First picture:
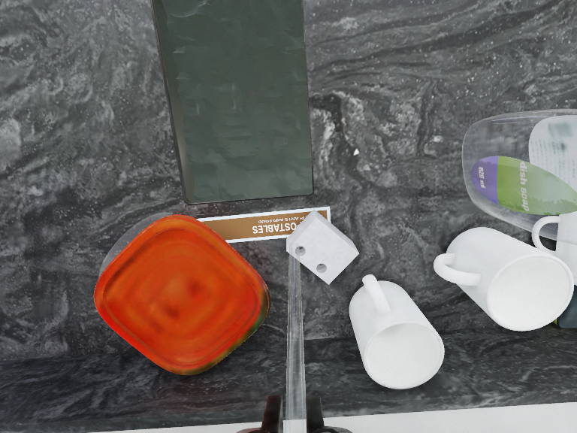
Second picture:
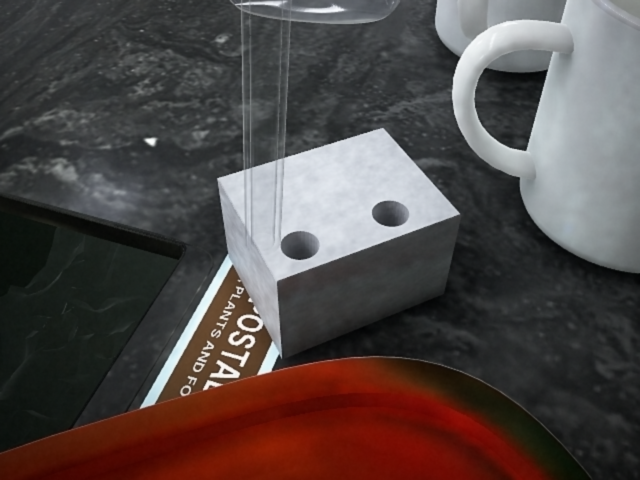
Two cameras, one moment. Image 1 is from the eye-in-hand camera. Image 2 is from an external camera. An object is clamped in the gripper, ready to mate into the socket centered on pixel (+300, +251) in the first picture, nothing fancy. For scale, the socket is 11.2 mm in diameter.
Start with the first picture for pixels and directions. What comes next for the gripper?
Tilt the object's rear end 5 deg toward the viewer, pivoting on its leading end. Shift the object 5.9 mm to the right and 8.8 mm away from the viewer. Then push it straight in.
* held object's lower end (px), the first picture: (294, 245)
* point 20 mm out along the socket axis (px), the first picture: (300, 258)
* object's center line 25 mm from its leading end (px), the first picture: (294, 256)
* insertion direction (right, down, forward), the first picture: [0.00, -0.26, 0.96]
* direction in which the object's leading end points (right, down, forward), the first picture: [0.01, -0.34, 0.94]
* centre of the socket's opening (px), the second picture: (300, 245)
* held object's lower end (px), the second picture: (262, 241)
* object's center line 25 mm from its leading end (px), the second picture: (263, 176)
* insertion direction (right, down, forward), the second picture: [0.00, 0.68, 0.73]
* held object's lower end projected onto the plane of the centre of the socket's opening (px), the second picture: (263, 251)
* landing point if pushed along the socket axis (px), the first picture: (294, 243)
